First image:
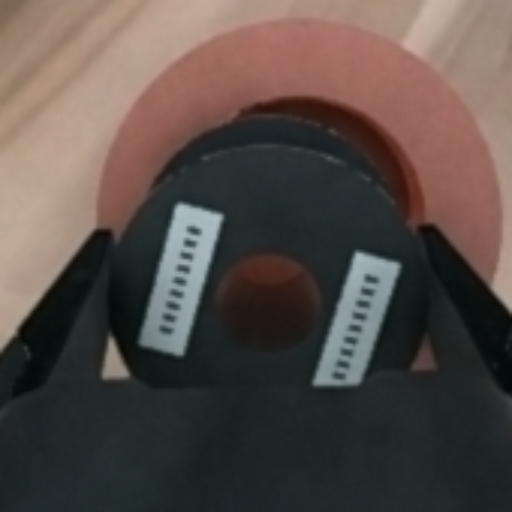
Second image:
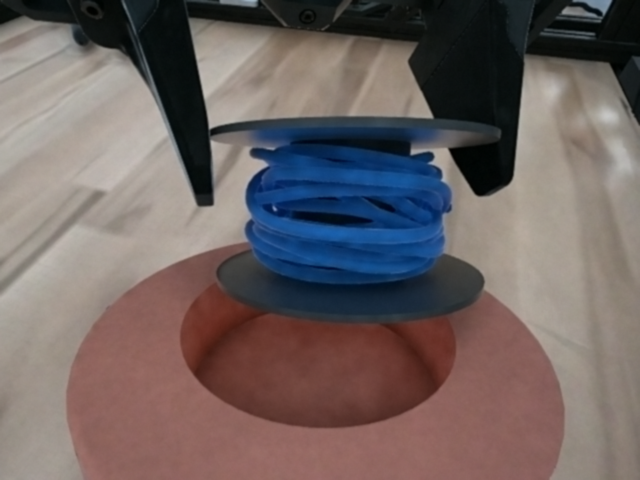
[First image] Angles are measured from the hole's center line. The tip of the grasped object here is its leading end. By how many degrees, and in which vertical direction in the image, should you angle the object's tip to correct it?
11.2° down
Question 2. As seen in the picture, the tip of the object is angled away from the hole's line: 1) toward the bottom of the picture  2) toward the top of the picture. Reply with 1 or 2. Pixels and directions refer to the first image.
2
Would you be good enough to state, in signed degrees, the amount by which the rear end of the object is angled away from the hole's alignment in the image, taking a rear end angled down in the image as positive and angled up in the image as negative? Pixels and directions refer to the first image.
+11.2°
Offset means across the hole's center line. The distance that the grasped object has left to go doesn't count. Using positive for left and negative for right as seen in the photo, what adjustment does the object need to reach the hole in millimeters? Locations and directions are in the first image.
-8.6 mm
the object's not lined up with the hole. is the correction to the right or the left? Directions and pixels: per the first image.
to the right
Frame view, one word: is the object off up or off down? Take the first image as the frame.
down
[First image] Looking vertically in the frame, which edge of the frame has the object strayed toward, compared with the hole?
The bottom edge
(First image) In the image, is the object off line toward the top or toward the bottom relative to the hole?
Toward the bottom
